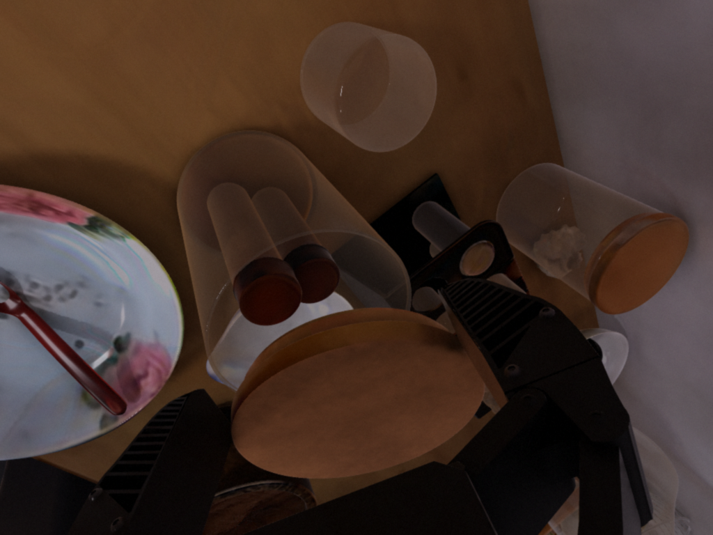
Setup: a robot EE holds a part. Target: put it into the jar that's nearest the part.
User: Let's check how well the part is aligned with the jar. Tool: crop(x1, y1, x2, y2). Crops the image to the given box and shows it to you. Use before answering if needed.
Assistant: crop(130, 90, 560, 520)
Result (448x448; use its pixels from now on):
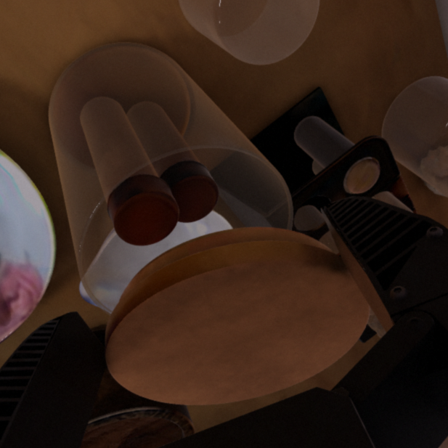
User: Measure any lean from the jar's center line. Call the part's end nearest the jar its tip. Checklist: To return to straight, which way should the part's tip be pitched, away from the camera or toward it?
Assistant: The tip should be pitched 6.2° away from the camera.
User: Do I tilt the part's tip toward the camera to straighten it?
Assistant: No.
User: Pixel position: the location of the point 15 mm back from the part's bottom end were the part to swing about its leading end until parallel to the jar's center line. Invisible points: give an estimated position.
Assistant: (247, 327)
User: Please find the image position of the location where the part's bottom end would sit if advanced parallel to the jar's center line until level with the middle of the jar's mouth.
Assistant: (210, 259)
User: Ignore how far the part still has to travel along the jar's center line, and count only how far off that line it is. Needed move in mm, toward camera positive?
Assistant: 12.0 mm
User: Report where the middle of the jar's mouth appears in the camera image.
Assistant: (194, 245)
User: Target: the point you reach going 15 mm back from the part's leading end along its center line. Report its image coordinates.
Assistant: (240, 333)
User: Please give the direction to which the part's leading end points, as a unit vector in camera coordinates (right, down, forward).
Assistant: [-0.19, -0.67, 0.71]
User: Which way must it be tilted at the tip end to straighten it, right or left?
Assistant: left
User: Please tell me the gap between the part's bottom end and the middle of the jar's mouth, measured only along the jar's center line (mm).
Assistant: 27.6 mm
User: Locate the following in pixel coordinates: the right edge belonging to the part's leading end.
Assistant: (339, 267)
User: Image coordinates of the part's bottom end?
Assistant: (233, 301)
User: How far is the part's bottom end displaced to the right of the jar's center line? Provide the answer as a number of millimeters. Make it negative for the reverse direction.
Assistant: 3.3
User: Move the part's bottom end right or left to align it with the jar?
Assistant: left
